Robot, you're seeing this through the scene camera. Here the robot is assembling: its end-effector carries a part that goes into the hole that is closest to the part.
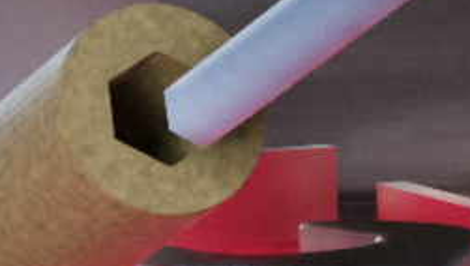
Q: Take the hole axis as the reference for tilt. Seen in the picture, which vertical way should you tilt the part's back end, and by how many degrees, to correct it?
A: Down, 2°
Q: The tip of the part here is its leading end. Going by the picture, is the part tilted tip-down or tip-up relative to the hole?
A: tip-down
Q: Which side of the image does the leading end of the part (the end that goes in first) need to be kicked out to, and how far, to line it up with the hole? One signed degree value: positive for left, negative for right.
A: -3°
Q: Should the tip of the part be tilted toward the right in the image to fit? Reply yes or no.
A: yes
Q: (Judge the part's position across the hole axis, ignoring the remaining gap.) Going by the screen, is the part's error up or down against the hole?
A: The error is down on the screen.
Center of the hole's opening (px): (163, 108)
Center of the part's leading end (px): (198, 110)
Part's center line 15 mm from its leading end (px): (279, 50)
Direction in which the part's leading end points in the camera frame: [-0.36, 0.28, 0.89]
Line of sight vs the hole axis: 26°
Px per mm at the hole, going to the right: 12.2
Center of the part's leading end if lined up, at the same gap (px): (191, 87)
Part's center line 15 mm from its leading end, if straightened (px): (268, 56)
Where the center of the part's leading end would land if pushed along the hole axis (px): (171, 131)
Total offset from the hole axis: 1.9 mm
